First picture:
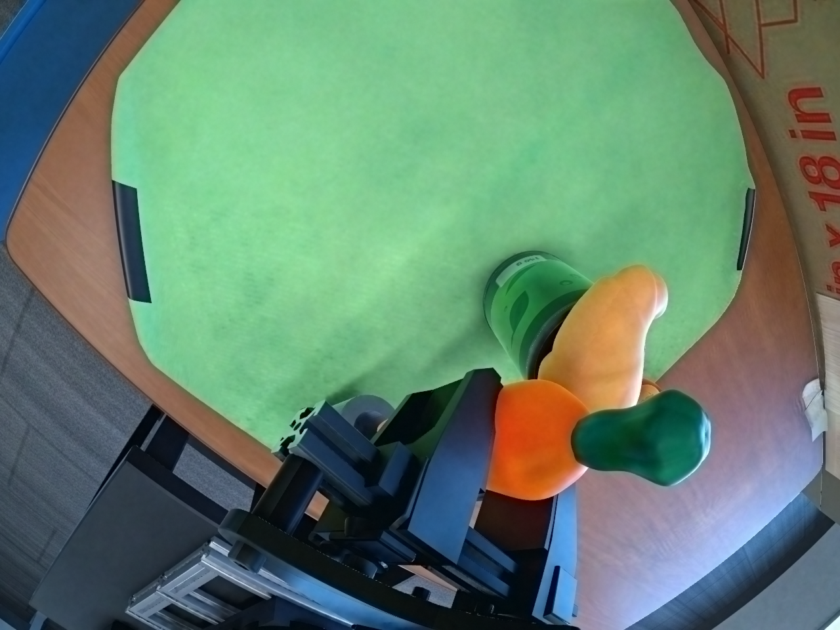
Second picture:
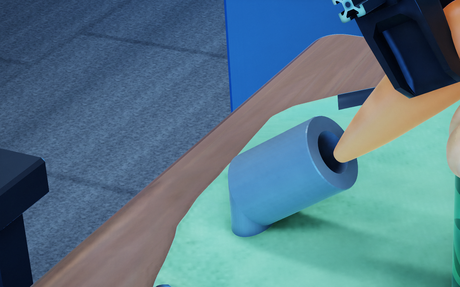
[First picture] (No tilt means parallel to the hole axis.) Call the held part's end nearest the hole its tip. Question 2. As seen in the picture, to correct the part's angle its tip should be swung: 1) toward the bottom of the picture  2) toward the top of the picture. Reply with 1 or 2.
1

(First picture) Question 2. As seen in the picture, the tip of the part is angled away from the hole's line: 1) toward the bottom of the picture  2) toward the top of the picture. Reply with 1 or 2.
2

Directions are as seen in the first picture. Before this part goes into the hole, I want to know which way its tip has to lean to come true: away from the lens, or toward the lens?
Toward the lens

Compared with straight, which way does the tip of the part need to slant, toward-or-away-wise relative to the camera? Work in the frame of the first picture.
Toward the camera

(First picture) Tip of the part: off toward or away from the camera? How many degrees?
Away, 10.3°

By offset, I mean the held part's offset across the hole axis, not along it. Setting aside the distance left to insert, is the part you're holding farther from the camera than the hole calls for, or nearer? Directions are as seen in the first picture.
Farther

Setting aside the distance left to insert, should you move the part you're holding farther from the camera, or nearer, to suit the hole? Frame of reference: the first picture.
Nearer

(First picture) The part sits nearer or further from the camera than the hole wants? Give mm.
Further, 3.3 mm.
